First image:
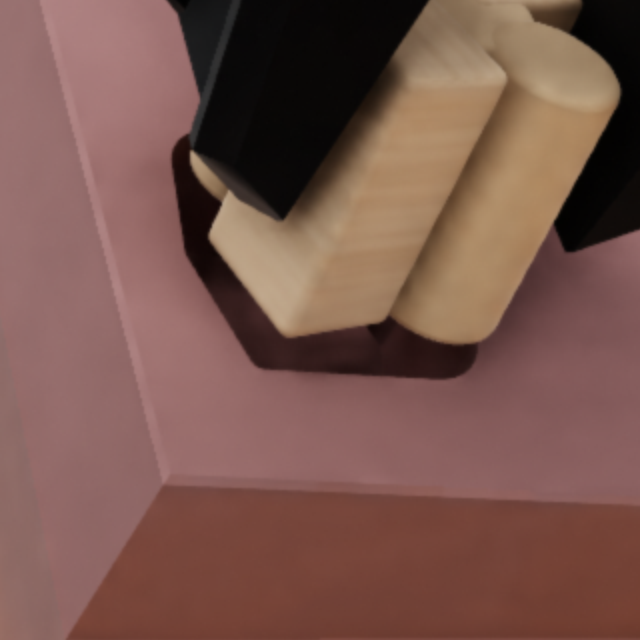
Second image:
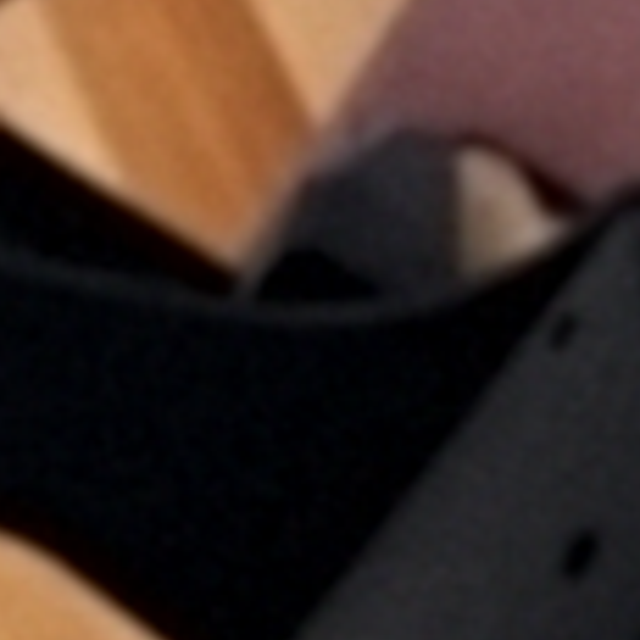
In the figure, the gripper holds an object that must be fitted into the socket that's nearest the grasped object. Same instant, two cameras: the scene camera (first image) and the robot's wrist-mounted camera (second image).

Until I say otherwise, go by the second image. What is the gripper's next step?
Tilt the object's back end 2.4° to the left and 6.0° further from the camera, pivoting on its leading end. Move the object 1 mm nearer to the camera. Then guide it straight in.
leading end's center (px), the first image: (346, 242)
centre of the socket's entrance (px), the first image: (331, 253)
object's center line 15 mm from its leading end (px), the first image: (413, 106)
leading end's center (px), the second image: (484, 295)
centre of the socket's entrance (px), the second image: (481, 284)
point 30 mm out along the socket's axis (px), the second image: (498, 399)
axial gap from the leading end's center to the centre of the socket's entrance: 2 mm
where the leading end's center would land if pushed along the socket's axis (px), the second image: (483, 289)
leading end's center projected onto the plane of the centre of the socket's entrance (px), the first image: (337, 256)

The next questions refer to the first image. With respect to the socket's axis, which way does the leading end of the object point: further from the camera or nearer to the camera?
nearer

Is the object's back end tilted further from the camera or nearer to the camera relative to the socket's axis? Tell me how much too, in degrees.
3.5° further
